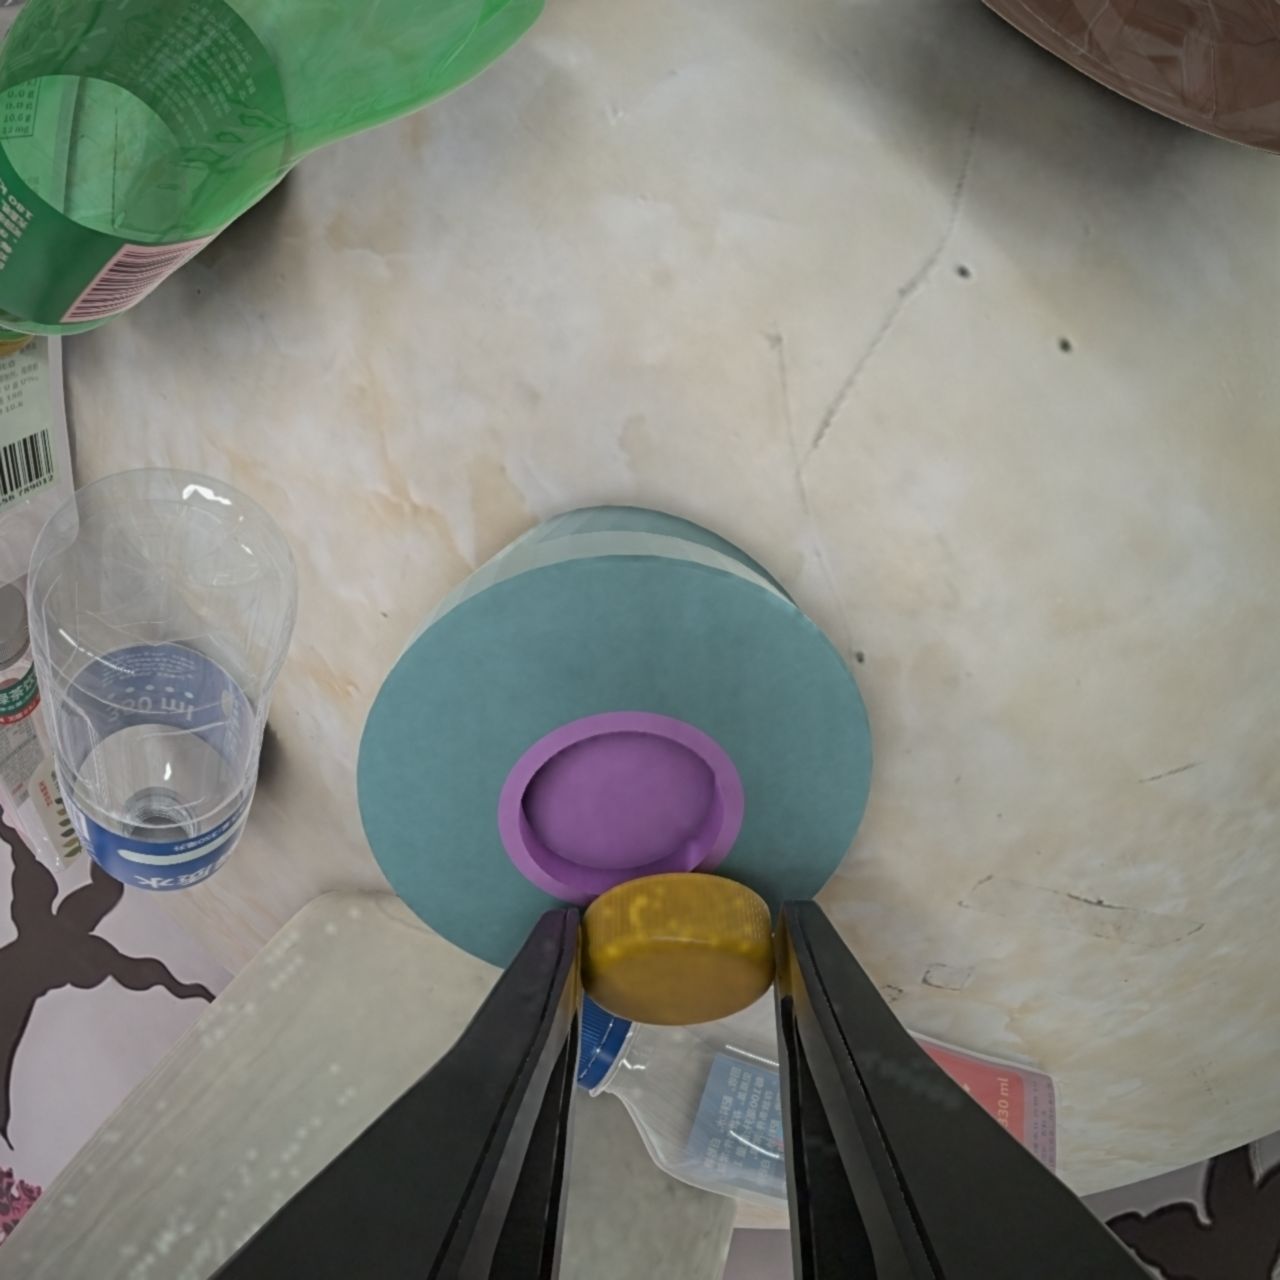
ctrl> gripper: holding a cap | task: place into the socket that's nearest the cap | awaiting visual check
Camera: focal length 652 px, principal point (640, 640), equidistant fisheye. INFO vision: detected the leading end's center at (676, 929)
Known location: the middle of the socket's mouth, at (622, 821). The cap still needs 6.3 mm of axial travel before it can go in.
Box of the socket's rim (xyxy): [519, 731, 724, 895]
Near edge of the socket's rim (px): (604, 733)
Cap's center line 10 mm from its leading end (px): (678, 982)
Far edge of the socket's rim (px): (638, 894)
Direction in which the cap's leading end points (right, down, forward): [0.00, -0.51, 0.86]
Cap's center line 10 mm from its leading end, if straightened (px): (687, 976)
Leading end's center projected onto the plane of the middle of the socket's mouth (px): (670, 902)

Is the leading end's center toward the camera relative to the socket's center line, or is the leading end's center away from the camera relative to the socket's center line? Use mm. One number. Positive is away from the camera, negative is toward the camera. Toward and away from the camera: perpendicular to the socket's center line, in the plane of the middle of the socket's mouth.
18.8

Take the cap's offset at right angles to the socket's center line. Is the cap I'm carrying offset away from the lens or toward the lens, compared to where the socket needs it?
It's offset away from the lens.

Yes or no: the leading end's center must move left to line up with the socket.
Yes

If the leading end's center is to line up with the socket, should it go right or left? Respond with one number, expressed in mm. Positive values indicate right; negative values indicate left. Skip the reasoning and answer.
-4.9

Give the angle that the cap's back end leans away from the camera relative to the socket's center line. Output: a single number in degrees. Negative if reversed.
9

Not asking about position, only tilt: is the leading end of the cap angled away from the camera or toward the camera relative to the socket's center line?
Toward

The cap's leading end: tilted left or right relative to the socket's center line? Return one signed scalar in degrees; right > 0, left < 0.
8

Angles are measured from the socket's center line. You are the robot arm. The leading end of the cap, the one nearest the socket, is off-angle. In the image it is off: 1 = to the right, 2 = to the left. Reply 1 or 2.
1
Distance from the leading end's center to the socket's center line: 19.5 mm
